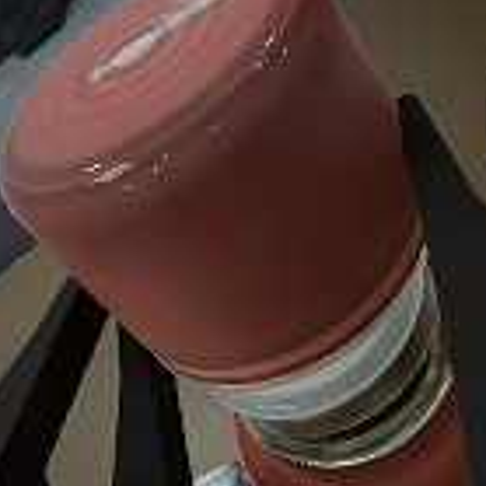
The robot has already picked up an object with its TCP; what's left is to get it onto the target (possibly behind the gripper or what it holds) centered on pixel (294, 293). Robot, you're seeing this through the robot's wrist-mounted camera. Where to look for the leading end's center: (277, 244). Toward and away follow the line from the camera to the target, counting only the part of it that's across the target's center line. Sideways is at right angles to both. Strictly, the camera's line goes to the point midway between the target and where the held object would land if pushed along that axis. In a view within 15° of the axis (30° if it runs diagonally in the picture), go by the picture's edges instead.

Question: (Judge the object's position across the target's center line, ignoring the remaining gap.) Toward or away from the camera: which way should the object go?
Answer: Toward the camera
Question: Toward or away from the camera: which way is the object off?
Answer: Away from the camera
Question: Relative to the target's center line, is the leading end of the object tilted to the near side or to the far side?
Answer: Near side
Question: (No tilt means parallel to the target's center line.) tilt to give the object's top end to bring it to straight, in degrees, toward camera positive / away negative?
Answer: +4.2°
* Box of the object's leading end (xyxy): [141, 129, 436, 391]
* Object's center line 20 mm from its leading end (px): (227, 175)
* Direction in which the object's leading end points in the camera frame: [0.51, 0.64, 0.58]
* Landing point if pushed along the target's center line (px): (295, 267)
